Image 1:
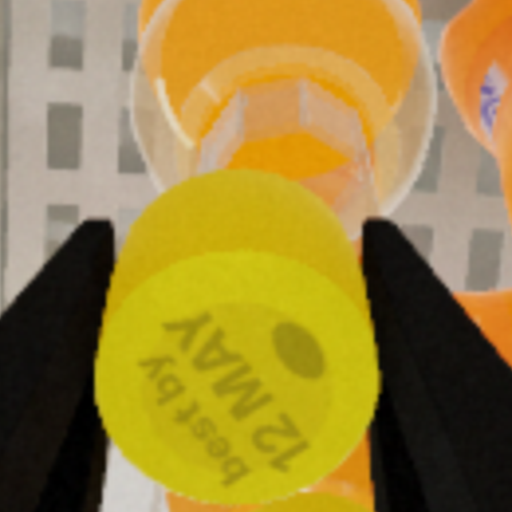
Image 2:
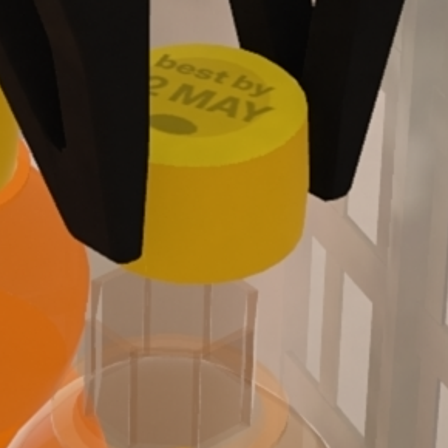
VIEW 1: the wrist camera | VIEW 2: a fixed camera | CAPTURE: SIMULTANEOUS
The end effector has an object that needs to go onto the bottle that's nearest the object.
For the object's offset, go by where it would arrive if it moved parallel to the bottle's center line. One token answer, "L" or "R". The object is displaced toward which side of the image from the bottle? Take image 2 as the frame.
R
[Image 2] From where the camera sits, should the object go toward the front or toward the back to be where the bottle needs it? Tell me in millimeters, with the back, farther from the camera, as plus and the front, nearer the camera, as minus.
-7.2 mm
